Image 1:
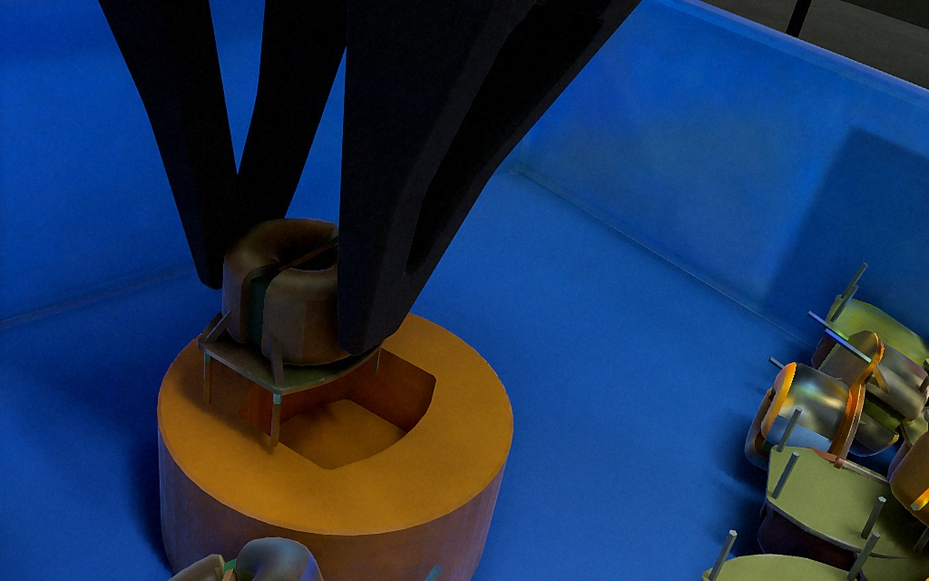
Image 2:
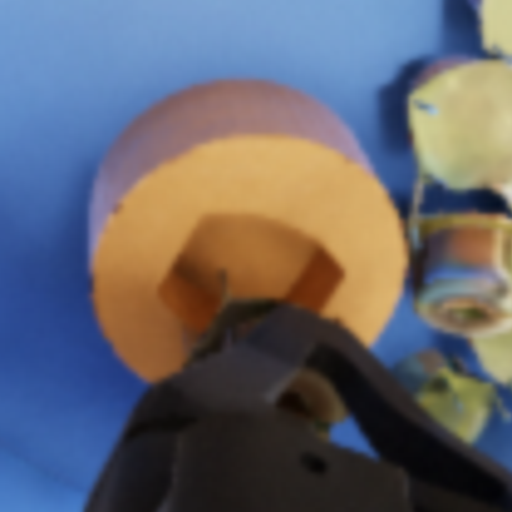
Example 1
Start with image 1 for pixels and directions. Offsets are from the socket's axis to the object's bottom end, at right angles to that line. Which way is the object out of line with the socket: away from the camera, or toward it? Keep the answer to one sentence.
It is out of line toward the camera.
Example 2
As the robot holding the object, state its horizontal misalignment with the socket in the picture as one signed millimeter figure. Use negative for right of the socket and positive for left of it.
+9.0 mm
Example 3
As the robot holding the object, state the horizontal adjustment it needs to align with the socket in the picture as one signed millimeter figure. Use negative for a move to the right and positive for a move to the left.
-9.0 mm
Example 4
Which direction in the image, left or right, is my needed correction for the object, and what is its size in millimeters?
Right, 9.0 mm
